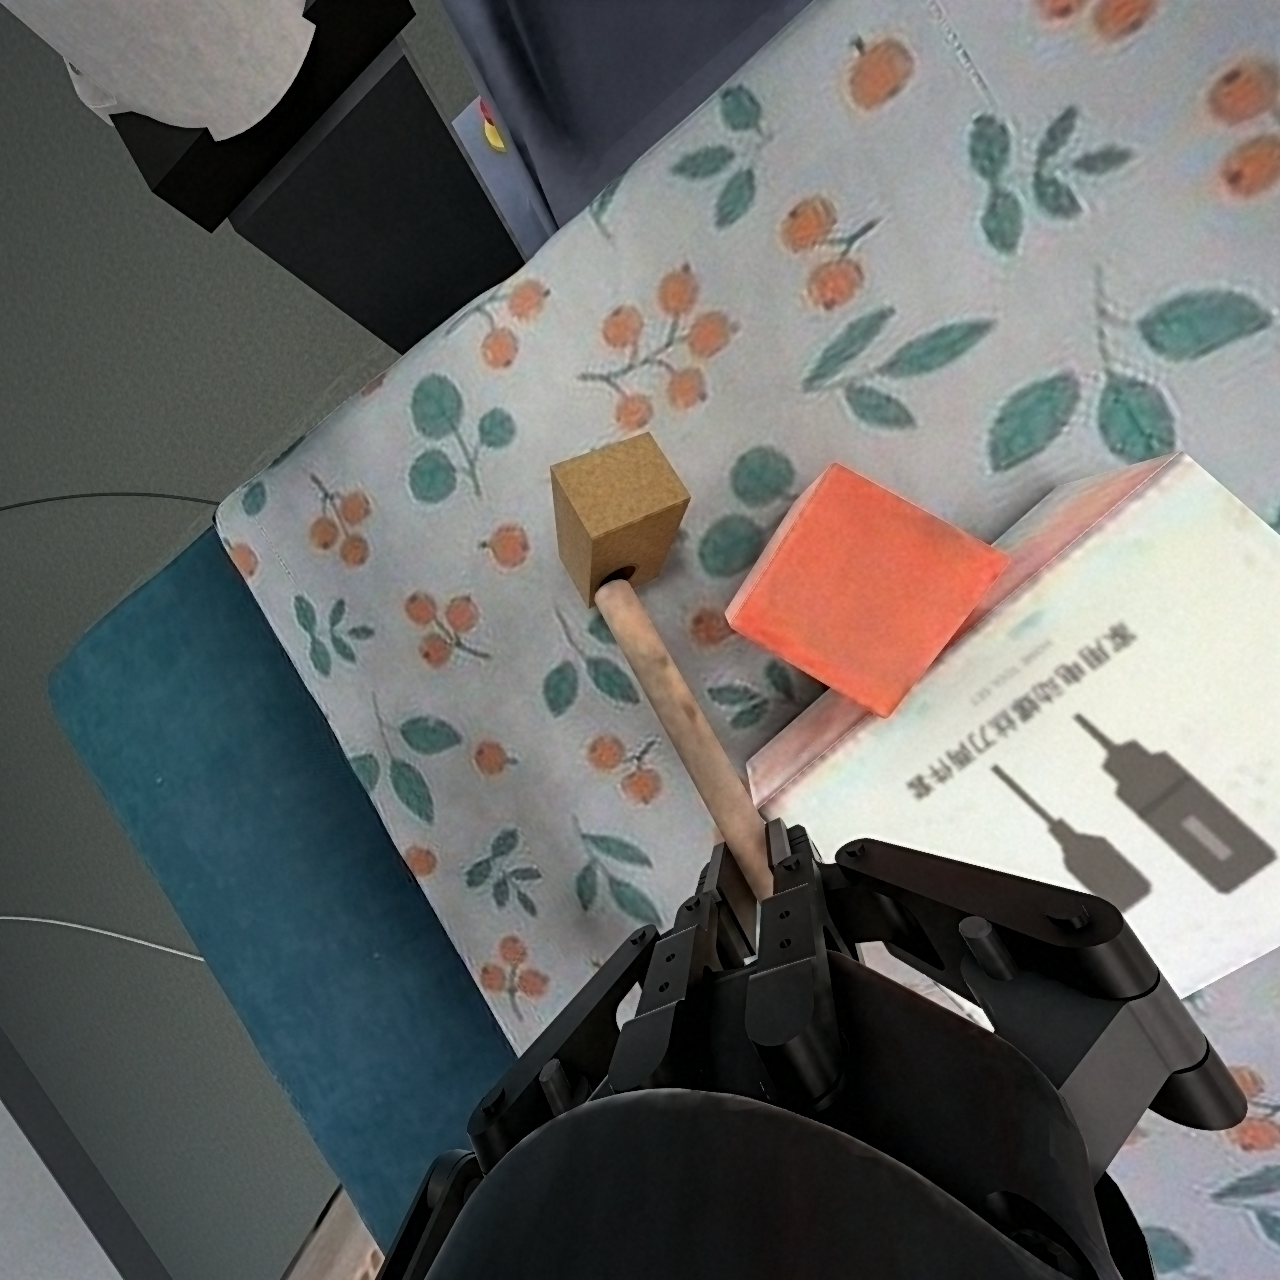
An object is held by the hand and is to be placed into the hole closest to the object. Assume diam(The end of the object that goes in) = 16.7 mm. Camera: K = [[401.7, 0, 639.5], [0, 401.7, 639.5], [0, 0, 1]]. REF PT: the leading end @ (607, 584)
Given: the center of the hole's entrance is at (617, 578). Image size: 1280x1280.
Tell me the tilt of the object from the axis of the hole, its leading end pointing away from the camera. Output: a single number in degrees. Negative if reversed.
-2.5
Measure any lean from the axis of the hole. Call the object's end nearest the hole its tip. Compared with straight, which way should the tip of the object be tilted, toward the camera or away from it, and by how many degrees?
Away from the camera, 2.5°
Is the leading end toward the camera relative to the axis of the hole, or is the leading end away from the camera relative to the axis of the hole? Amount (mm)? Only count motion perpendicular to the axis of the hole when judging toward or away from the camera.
toward, 8.3 mm
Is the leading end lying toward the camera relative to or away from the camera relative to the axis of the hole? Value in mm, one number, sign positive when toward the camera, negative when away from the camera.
8.3
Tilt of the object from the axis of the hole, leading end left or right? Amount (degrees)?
right, 0.7°
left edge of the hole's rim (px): (599, 588)
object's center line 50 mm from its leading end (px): (664, 687)
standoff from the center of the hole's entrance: 3.4 mm
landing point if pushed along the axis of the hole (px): (604, 578)
